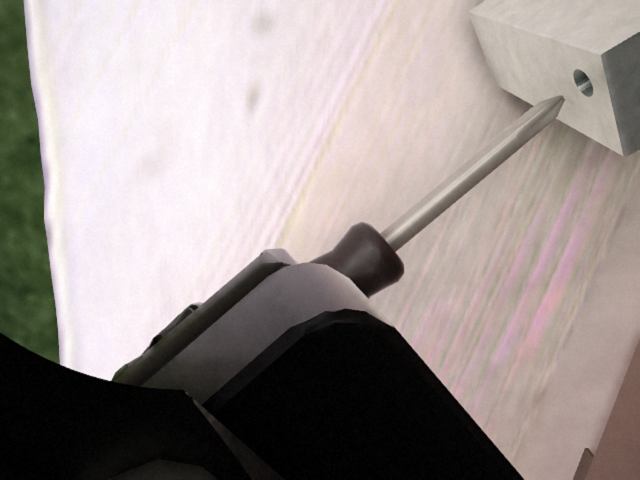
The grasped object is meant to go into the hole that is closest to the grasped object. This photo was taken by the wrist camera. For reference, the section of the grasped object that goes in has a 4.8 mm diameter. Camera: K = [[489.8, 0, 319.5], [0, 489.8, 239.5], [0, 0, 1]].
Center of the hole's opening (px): (583, 83)
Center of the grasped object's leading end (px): (563, 96)
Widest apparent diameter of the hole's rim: 31 px
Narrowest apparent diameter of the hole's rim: 14 px
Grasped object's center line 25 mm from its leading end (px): (464, 179)
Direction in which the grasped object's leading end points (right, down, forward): [0.77, -0.64, -0.02]
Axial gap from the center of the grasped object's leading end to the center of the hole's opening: 2 mm
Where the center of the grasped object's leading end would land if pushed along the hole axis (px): (572, 91)
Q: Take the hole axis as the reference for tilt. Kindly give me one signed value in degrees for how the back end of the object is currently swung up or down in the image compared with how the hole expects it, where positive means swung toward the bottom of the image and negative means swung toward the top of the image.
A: +10°
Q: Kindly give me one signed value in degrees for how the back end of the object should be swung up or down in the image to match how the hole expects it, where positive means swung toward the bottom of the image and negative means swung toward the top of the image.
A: -10°
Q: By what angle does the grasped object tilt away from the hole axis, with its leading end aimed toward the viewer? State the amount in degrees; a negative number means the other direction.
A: -8
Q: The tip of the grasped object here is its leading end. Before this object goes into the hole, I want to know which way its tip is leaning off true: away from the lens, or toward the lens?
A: Away from the lens
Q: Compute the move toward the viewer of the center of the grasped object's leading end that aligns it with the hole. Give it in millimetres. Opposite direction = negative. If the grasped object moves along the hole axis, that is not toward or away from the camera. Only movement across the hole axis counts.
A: 5
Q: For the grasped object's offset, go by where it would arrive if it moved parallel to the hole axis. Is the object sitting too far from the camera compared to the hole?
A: Yes
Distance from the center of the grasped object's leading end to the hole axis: 5 mm
